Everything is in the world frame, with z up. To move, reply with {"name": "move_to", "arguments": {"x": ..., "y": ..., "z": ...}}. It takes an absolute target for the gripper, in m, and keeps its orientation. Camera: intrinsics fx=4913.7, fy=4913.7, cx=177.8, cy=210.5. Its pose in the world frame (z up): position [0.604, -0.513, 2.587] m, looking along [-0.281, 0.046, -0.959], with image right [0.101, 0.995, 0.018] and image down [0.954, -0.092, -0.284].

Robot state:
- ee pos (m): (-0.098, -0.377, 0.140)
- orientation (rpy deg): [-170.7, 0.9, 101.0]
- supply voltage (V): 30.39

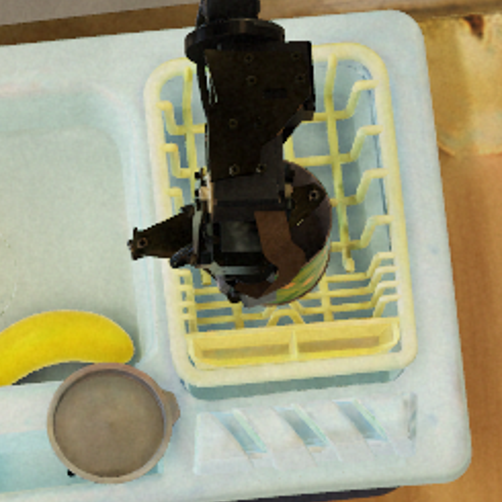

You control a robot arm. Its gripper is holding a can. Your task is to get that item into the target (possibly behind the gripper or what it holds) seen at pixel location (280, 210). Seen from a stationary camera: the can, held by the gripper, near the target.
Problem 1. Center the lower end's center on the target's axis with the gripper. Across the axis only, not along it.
{"name": "move_to", "arguments": {"x": -0.118, "y": -0.368, "z": 0.140}}

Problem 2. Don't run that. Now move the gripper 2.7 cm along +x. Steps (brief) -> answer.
Now at (-0.098, -0.377, 0.140)
Move by (0.027, 0.000, 0.000)
x: -0.098 + 0.027 = -0.071
y: -0.377 + 0.000 = -0.377
z: 0.140 + 0.000 = 0.140
Answer: {"name": "move_to", "arguments": {"x": -0.071, "y": -0.377, "z": 0.140}}
